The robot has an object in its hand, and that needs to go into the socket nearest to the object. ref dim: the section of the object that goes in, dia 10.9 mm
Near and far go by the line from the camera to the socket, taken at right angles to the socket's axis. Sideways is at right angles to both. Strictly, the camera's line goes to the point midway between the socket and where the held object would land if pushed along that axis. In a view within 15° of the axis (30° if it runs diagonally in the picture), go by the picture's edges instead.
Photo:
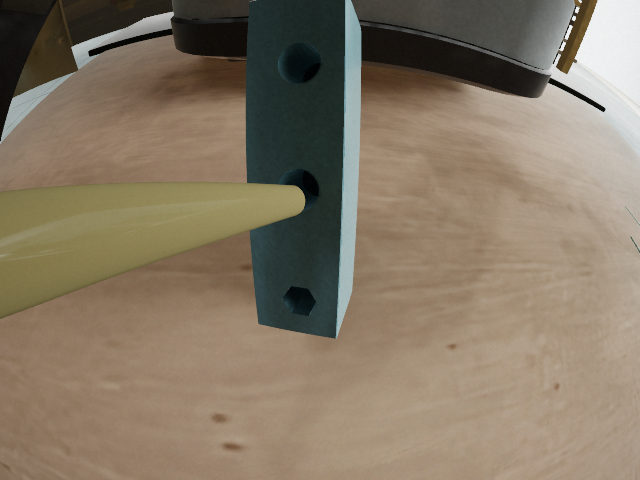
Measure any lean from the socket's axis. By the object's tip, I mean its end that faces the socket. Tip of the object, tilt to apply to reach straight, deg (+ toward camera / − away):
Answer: -6°
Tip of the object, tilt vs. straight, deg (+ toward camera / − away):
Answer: 6°
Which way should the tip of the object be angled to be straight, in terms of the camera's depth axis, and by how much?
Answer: Away from the camera, 6°
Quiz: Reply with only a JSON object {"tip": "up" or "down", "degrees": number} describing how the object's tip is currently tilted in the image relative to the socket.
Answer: {"tip": "down", "degrees": 12}
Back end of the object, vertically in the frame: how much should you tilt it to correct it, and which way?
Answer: 12°, down
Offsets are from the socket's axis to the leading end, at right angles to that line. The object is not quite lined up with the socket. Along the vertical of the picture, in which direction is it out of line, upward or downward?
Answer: Downward
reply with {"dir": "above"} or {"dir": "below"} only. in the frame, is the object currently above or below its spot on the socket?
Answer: {"dir": "below"}
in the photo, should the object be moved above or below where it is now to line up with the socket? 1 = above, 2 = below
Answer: 1
